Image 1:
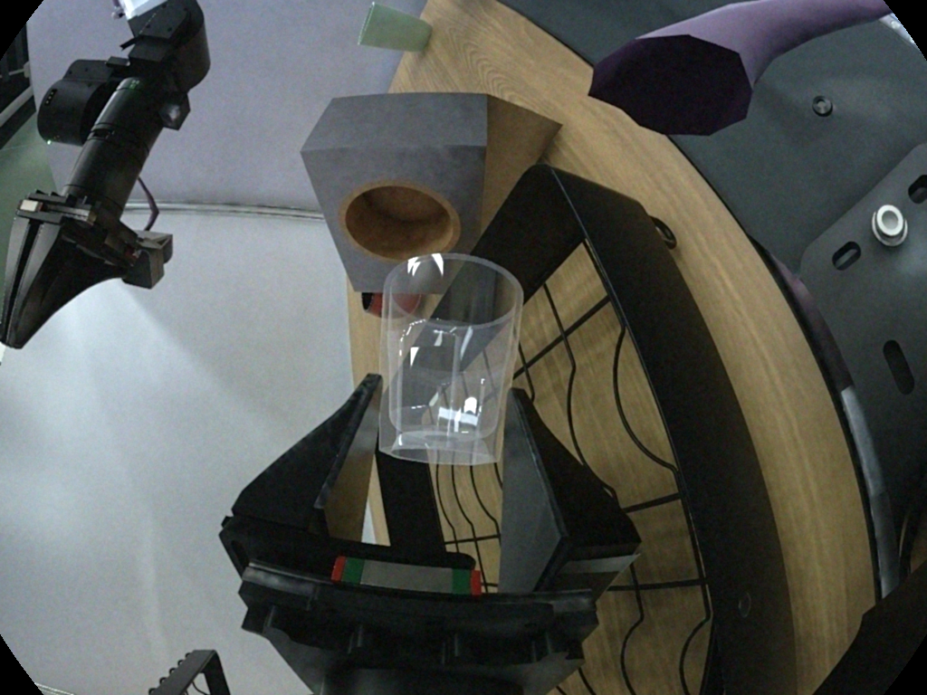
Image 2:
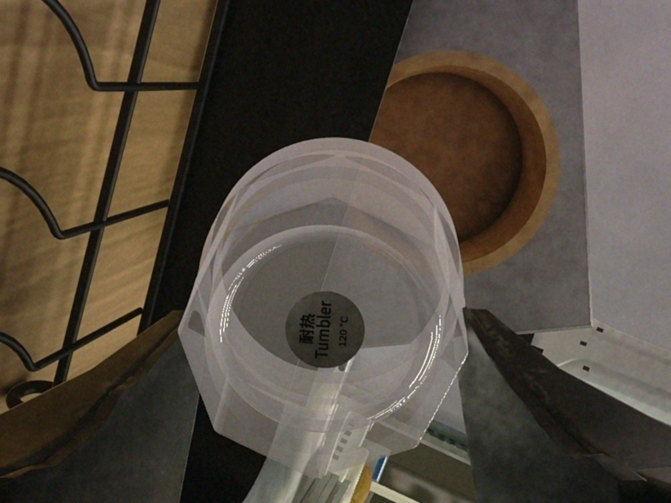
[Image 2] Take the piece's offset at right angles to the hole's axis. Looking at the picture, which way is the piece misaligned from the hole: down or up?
Down

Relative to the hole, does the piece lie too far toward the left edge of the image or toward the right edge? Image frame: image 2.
It lies too far toward the left edge.

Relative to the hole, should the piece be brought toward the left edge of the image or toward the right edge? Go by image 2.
It should be brought toward the right edge.
